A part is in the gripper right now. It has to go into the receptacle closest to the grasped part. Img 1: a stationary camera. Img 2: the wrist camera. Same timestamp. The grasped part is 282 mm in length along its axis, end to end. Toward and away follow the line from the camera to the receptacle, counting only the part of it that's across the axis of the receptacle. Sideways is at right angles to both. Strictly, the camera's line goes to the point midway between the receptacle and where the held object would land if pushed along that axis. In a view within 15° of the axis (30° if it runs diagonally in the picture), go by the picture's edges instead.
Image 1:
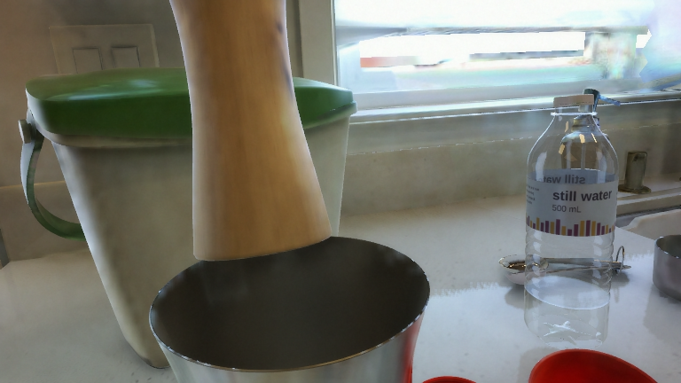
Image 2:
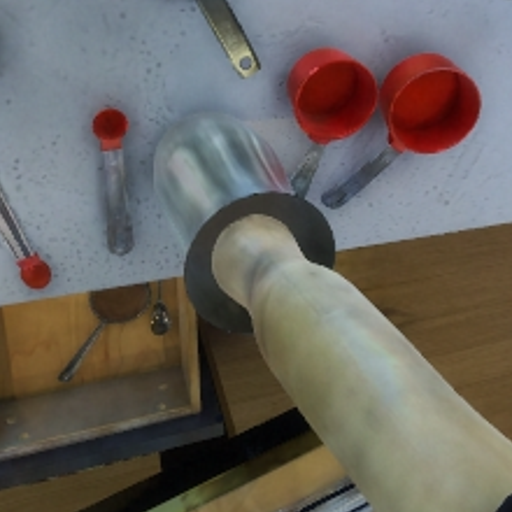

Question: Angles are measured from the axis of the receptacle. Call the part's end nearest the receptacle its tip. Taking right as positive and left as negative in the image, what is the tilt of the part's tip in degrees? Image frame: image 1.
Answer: 3°
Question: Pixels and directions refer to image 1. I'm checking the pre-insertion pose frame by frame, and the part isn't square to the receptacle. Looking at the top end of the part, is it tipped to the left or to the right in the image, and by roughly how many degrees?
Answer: To the left, about 3°
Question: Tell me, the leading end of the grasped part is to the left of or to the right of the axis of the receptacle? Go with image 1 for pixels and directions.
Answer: Left
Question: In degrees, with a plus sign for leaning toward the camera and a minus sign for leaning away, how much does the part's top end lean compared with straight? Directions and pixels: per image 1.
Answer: -14°
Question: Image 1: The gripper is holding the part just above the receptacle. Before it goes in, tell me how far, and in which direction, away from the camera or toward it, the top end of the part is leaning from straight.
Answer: 14 degrees, away from the camera
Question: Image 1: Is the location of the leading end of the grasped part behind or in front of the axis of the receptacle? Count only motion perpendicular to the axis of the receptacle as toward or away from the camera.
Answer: Behind
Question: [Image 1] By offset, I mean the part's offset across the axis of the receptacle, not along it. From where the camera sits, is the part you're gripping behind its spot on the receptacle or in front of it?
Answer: Behind
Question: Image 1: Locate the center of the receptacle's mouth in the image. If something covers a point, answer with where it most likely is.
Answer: [293, 285]
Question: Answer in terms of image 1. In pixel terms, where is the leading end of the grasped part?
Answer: [265, 247]
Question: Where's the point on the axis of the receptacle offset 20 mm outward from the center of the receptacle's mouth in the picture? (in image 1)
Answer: [288, 222]
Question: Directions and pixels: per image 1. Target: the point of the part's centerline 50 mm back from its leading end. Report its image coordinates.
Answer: [241, 88]
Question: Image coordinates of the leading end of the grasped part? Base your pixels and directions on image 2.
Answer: [254, 257]
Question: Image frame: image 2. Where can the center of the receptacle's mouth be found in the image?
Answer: [262, 264]
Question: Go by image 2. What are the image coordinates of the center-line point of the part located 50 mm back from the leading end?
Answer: [279, 286]
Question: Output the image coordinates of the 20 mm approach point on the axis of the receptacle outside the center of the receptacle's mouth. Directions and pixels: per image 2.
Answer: [273, 284]
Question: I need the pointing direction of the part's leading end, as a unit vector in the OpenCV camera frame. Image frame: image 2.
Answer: [-0.29, -0.02, 0.96]
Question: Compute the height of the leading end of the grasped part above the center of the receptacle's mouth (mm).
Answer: 9 mm
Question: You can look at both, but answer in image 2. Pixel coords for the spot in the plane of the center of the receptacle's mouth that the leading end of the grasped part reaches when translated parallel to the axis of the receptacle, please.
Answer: [249, 248]
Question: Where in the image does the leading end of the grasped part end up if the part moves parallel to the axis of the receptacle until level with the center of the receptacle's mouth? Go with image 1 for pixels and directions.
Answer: [268, 275]
